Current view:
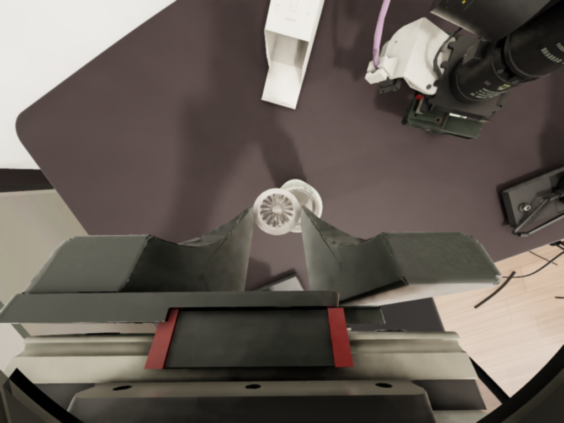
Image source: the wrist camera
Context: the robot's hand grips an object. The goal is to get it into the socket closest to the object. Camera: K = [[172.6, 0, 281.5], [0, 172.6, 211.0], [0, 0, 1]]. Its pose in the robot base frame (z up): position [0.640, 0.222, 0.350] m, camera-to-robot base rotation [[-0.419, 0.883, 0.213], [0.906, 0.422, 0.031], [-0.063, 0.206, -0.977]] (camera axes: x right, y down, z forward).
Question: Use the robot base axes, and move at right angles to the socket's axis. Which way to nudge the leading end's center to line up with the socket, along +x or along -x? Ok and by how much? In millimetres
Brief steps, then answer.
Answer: Move right ≈ 19.8 mm, along [-0.42, 0.91, 0.00]
Move toward the bottom of the picture ≈ 5.7 mm, along [0.91, 0.42, 0.00]
x: 19.8 × -0.42 + 5.7 × 0.91 = -3.1 mm
=> 3.1 mm -x
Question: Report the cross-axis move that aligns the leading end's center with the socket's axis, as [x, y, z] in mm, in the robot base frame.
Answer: [-3.1, 20.4, 0.0]
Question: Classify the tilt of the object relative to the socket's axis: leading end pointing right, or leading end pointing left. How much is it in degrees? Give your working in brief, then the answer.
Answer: Leading end at (277, 208)
10 mm back along its center line: (276, 210)
If it were straight, that would be at (276, 210)
The difference has a component of 0.6 px right
At about 1.08 px/mm, that's 0.6 / 1.08 = 0.6 mm
Its back end leans asin(0.6 / 10) = 3° that way, so its leading end points left
=> 3° left
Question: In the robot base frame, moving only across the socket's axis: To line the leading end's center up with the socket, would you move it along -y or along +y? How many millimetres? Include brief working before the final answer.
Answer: Move right ≈ 19.8 mm, along [-0.42, 0.91, 0.00]
Move toward the bottom of the picture ≈ 5.7 mm, along [0.91, 0.42, 0.00]
y: 19.8 × 0.91 + 5.7 × 0.42 = 20.4 mm
=> 20.4 mm +y
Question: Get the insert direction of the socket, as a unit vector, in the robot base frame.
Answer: [0.00, 0.00, -1.00]
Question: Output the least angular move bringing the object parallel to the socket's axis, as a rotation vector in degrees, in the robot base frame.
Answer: [3, 2, 0]
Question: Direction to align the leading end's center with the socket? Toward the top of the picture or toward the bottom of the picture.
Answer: down
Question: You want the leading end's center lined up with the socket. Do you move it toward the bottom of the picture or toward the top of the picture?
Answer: down
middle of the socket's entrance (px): (297, 210)
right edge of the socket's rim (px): (319, 210)
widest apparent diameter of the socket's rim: 44 px
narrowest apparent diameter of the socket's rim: 42 px
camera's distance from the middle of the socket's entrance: 18.9 cm
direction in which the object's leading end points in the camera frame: [0.01, -0.20, 0.98]
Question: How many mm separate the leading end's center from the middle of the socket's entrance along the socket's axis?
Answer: Hard to tell from nearly end-on: probably 11 to 31 mm. A look from the side would settle it.
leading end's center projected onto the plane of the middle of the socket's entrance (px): (278, 205)
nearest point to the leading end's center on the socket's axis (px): (297, 214)
